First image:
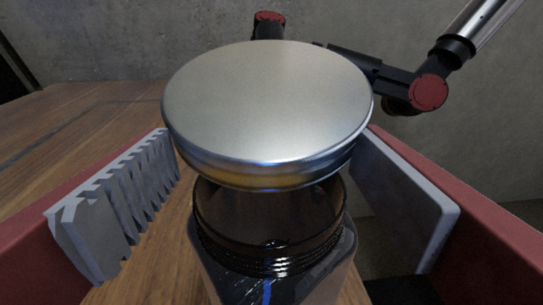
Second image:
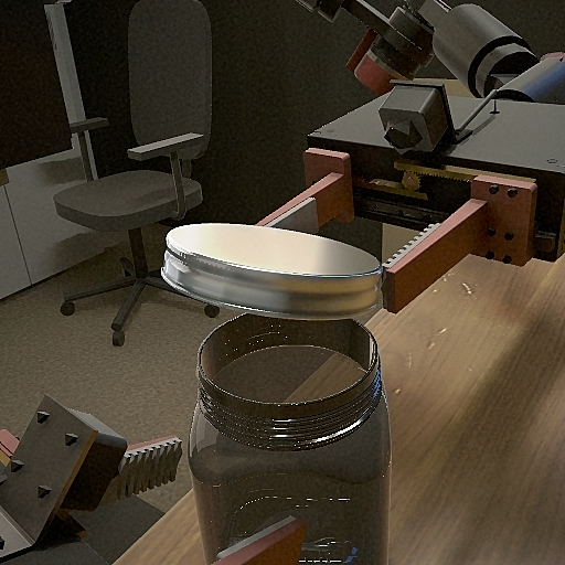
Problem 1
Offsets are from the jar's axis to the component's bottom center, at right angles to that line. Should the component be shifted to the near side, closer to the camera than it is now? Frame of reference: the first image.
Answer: Yes
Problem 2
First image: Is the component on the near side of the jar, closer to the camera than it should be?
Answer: No
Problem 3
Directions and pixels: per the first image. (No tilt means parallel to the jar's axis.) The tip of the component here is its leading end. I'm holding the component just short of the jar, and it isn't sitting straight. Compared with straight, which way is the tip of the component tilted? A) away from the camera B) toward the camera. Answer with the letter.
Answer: A
